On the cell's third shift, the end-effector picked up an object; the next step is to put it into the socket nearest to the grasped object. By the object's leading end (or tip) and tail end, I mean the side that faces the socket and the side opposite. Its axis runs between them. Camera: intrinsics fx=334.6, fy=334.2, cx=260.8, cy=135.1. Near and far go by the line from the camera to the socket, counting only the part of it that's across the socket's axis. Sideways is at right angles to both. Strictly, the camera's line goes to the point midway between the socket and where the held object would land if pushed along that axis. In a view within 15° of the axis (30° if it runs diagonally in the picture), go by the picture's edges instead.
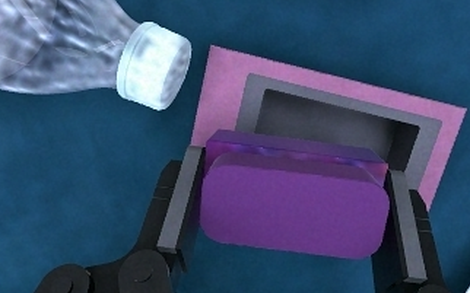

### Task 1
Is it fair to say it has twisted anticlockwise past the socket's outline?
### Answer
Yes
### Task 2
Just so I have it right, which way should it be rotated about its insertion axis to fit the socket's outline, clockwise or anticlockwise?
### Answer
Clockwise
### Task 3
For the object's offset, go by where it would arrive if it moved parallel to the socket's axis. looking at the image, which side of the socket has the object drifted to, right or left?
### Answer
left
